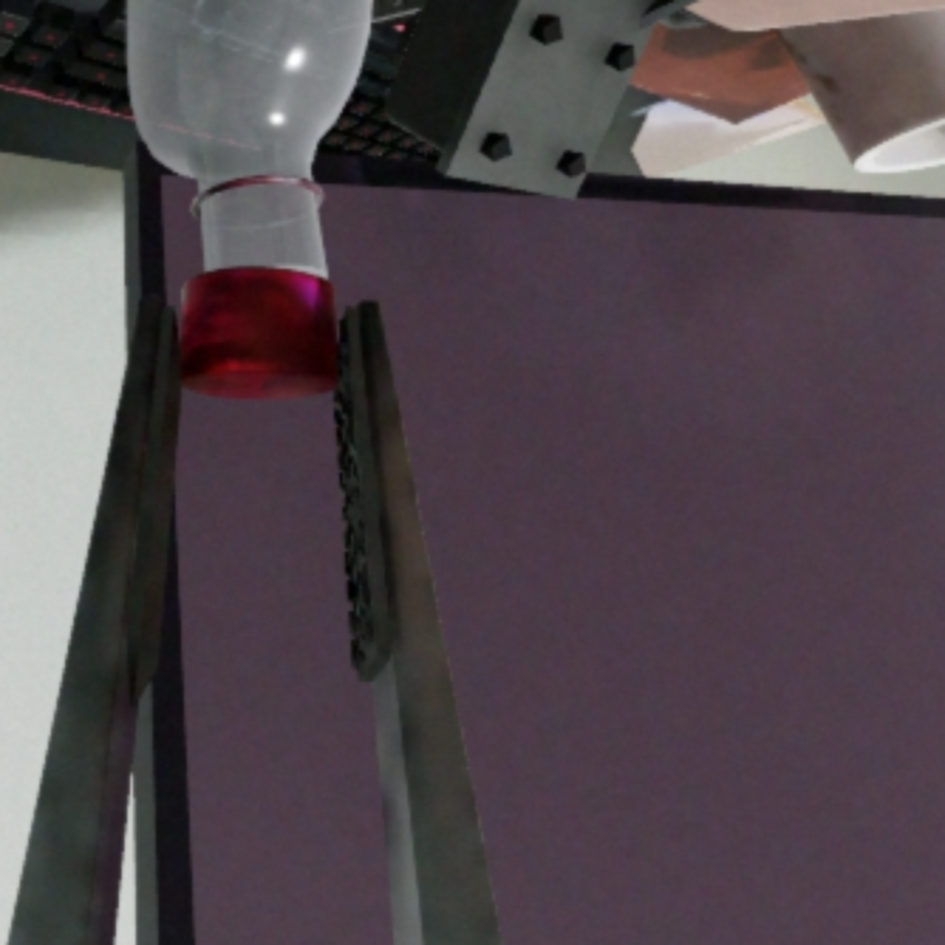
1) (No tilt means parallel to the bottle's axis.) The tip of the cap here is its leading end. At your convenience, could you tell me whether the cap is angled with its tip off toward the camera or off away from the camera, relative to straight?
Away
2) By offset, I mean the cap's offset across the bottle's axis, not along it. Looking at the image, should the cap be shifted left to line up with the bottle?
No
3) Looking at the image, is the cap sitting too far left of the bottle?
Yes
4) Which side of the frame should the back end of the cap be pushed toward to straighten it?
Right
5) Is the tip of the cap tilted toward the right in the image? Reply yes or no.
yes
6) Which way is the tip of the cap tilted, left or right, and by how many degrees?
Right, 6 degrees
